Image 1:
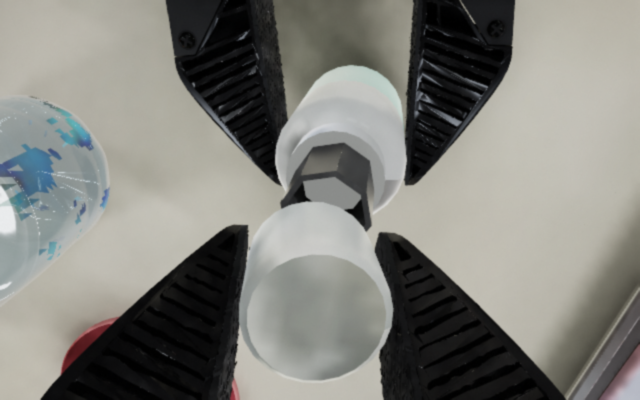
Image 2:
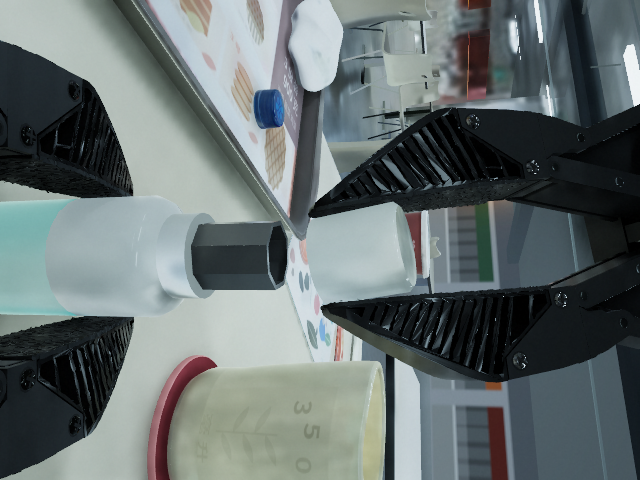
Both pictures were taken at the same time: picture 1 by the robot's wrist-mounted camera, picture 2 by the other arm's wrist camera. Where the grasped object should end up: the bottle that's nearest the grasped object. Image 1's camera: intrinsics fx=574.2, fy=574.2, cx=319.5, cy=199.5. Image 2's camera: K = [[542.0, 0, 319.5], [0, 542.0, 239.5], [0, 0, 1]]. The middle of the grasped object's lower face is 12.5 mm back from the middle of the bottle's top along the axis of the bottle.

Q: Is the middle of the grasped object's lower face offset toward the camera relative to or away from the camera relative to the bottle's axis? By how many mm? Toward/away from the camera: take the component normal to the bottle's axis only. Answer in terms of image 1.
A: Away, 6.3 mm
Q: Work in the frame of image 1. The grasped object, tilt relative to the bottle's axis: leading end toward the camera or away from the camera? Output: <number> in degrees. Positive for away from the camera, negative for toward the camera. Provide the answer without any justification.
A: 7
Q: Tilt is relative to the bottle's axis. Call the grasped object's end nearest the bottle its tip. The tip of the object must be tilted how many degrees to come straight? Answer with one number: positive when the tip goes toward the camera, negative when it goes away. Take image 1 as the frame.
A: +7°
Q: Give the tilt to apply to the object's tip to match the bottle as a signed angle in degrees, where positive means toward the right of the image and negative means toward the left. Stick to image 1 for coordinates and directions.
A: +8°
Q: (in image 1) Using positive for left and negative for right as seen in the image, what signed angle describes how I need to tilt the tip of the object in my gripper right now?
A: -8°
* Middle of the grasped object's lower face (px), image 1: (311, 261)
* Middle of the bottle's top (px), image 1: (325, 214)
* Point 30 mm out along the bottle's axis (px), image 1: (308, 276)
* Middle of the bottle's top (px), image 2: (278, 254)
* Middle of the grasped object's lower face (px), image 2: (322, 261)
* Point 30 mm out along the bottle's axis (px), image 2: (376, 253)
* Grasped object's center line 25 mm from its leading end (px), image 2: (401, 246)
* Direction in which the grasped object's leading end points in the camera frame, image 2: [-0.93, 0.19, 0.31]
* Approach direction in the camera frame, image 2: [-0.97, 0.02, 0.24]
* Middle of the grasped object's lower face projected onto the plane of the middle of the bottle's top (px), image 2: (284, 261)
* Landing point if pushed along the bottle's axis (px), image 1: (317, 237)
